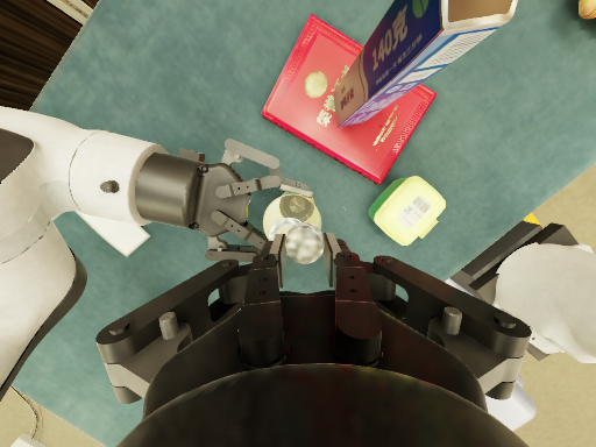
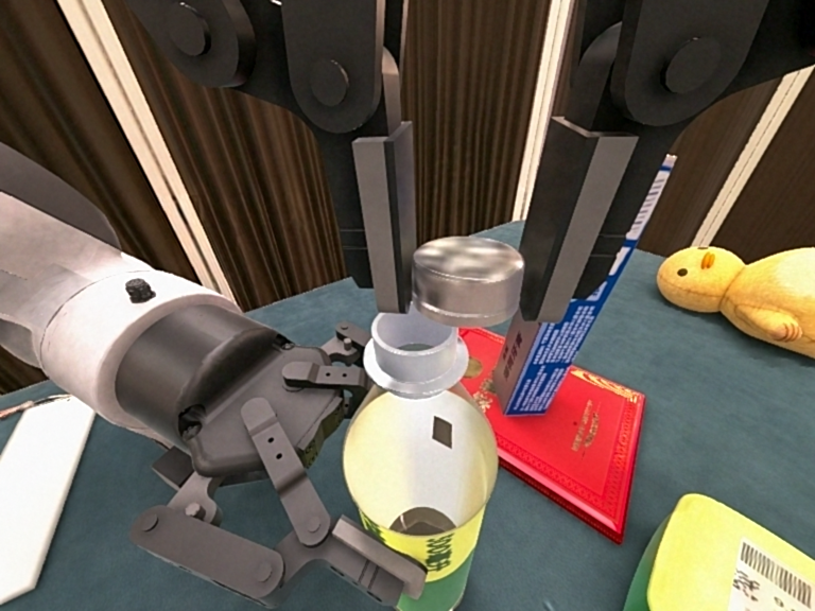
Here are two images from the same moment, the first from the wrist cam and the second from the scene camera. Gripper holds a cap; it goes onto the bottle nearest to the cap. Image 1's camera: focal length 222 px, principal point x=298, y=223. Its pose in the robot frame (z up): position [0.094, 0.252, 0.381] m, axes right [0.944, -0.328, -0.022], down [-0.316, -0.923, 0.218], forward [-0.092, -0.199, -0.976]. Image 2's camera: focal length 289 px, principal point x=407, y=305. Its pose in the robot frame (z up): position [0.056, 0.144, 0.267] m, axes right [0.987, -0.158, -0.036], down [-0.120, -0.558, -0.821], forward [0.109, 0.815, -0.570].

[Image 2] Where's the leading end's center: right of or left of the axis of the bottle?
Right
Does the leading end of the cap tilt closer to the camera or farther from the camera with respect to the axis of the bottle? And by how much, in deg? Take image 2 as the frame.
2° closer
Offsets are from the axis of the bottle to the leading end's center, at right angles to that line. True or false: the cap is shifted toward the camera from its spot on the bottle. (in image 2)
False
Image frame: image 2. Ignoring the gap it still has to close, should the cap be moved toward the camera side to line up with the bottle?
Yes
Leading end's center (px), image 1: x=304, y=240
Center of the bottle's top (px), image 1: x=287, y=240
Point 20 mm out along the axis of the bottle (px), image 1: x=285, y=249
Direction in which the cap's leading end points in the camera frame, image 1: [0.02, -0.19, 0.98]
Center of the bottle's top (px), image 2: x=414, y=324
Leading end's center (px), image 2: x=463, y=297
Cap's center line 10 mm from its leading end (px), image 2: x=466, y=262
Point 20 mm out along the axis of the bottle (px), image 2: x=412, y=260
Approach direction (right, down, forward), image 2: [0.04, 0.82, 0.57]
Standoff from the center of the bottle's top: 0.87 cm
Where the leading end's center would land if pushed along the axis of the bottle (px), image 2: x=461, y=322
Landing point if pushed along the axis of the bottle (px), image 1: x=304, y=237
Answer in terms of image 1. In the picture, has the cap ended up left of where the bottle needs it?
No
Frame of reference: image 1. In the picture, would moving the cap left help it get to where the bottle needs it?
Yes
